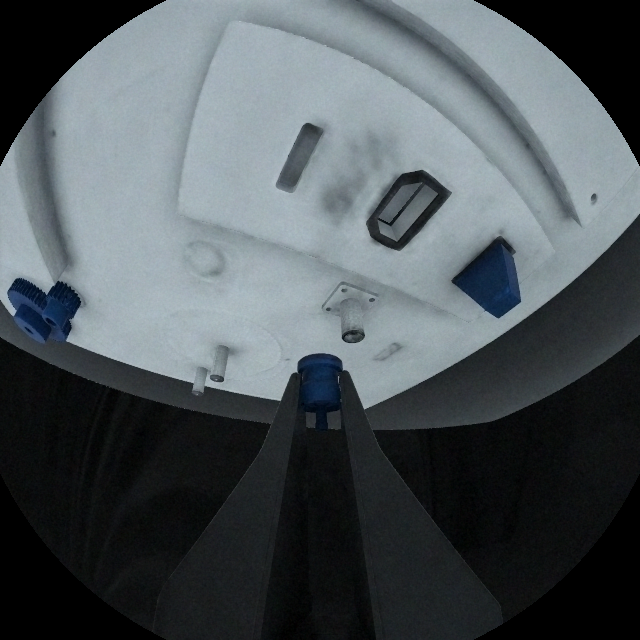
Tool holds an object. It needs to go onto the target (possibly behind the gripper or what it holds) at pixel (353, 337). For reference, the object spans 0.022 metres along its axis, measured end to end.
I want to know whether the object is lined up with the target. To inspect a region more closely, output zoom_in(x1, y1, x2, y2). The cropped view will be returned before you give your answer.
zoom_in(240, 300, 400, 460)
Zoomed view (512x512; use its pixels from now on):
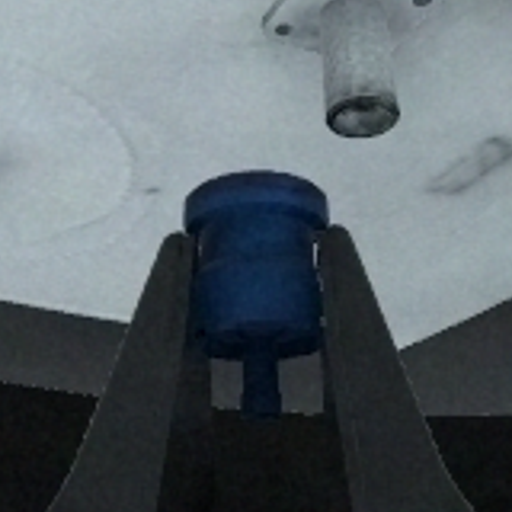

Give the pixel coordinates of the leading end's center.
(255, 202)

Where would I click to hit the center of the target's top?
(363, 120)

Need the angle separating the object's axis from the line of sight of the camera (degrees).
64

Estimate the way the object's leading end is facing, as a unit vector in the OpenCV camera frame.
[-0.02, -0.81, 0.59]

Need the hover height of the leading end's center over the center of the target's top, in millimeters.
11.1

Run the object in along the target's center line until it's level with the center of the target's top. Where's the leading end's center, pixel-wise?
(255, 109)

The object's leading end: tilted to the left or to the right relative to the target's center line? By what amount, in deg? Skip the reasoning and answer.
1° left

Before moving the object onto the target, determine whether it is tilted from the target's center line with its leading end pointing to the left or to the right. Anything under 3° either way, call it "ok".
ok

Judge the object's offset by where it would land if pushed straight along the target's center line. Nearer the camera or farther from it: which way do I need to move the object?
Farther from it.

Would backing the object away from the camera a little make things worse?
No

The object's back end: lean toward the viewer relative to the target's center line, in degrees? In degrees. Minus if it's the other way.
0
